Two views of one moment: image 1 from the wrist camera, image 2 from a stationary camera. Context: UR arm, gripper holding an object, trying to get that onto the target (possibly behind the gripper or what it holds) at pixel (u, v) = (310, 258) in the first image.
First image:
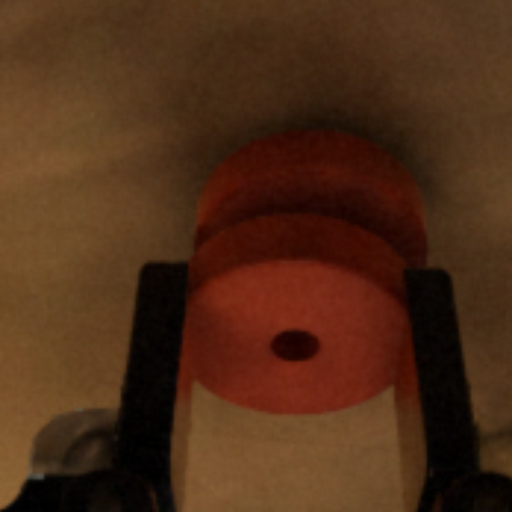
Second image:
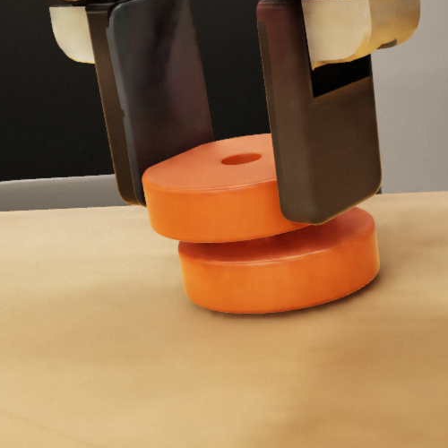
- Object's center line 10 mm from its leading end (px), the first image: (295, 344)
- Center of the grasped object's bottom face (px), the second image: (250, 212)
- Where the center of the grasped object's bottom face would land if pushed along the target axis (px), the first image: (296, 275)
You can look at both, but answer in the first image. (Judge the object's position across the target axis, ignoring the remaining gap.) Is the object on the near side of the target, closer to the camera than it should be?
No
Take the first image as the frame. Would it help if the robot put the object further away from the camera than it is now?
No
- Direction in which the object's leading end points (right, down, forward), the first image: [0.03, -0.78, 0.62]
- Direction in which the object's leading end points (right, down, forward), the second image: [0.14, 0.93, 0.35]
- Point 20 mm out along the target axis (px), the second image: (260, 123)
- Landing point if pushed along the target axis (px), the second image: (254, 234)
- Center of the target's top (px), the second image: (275, 229)
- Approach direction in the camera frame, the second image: [0.13, 0.93, 0.33]
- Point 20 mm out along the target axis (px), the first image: (311, 357)
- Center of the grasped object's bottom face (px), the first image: (296, 295)
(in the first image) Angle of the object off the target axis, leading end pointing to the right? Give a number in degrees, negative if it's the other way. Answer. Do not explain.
0
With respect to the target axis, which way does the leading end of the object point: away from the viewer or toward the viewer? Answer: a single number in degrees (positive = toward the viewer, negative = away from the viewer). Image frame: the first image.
1
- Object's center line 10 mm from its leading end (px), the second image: (242, 159)
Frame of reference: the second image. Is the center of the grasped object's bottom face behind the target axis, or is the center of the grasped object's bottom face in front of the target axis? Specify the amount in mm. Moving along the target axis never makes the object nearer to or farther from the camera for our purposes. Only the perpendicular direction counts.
1.5 mm in front
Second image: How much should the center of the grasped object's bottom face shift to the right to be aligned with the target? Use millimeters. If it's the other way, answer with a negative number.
4.1
